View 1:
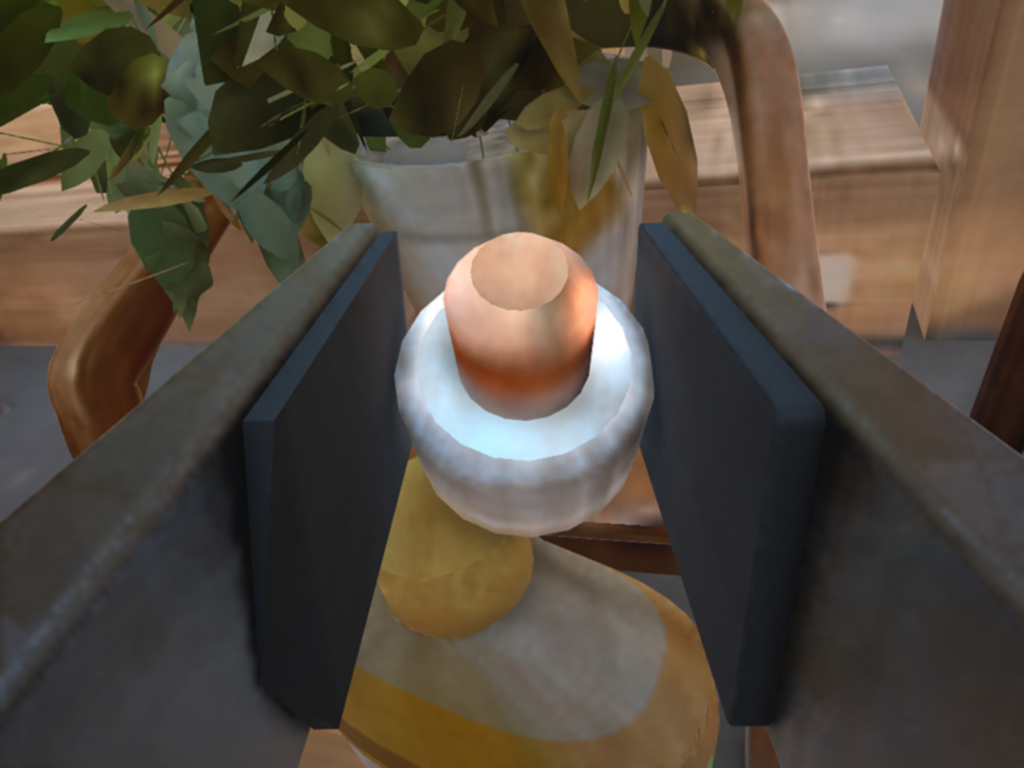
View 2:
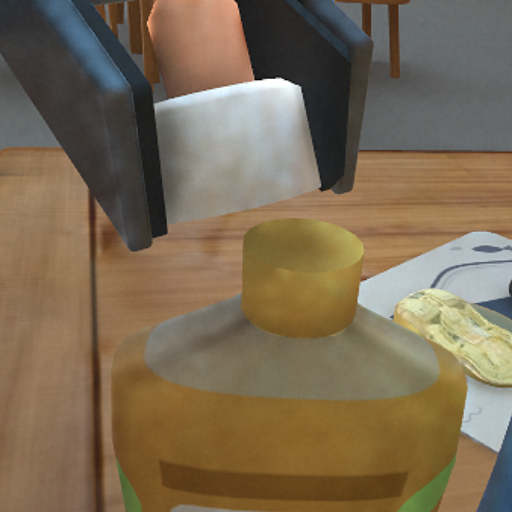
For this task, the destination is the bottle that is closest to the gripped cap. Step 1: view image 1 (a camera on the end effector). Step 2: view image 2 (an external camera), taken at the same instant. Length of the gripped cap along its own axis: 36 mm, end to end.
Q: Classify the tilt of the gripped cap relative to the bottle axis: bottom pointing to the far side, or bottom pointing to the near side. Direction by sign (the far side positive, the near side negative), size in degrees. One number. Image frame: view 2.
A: -17

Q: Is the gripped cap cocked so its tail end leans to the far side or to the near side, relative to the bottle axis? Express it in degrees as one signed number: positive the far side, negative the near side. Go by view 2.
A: 17

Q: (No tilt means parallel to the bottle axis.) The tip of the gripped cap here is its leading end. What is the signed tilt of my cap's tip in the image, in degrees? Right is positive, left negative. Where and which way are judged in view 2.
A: 17°

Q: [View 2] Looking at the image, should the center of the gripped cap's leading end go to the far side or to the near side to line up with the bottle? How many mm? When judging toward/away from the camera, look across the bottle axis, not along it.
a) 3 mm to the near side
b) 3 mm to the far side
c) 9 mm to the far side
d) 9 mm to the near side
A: c
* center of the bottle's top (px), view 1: (436, 508)
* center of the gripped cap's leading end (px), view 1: (526, 428)
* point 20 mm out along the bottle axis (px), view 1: (400, 409)
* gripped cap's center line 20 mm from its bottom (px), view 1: (523, 356)
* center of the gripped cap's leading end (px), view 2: (239, 203)
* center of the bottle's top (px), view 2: (304, 243)
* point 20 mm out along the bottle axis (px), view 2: (312, 147)
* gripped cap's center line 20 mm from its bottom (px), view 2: (211, 89)
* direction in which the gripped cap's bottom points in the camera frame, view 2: [0.21, 0.92, 0.32]
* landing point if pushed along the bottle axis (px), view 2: (238, 260)
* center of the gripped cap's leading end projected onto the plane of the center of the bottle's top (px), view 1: (539, 484)
